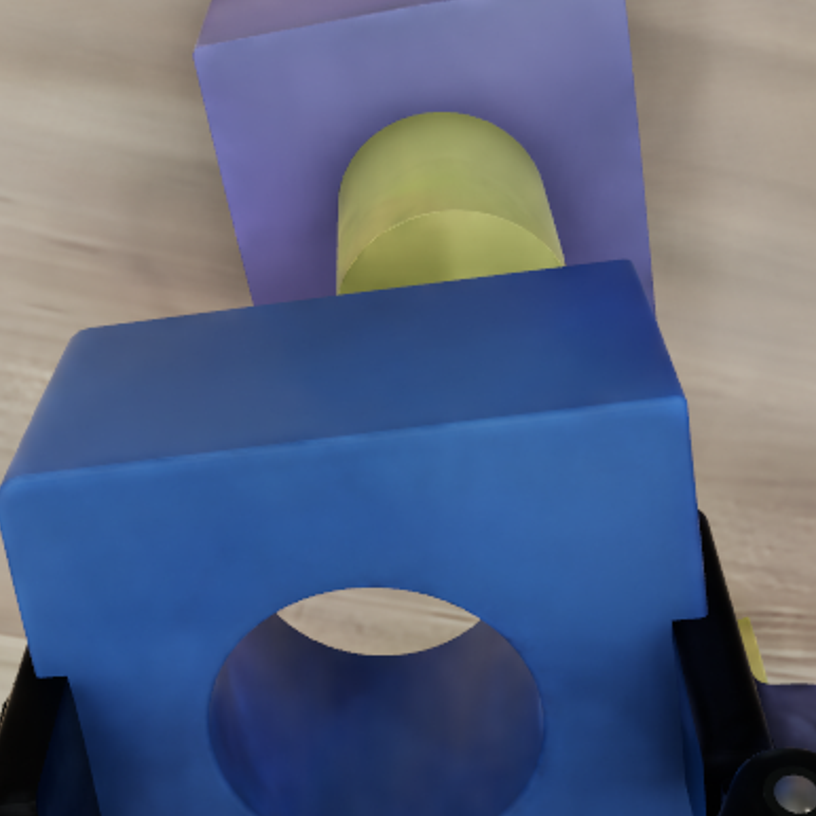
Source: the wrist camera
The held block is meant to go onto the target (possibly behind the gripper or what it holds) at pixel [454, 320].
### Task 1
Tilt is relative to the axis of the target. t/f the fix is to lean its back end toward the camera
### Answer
false

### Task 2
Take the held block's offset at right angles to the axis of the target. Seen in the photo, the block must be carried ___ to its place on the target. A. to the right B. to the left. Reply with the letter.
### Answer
A

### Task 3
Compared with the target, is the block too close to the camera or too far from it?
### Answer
Too far

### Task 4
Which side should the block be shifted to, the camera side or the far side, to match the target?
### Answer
The camera side, 13 mm.
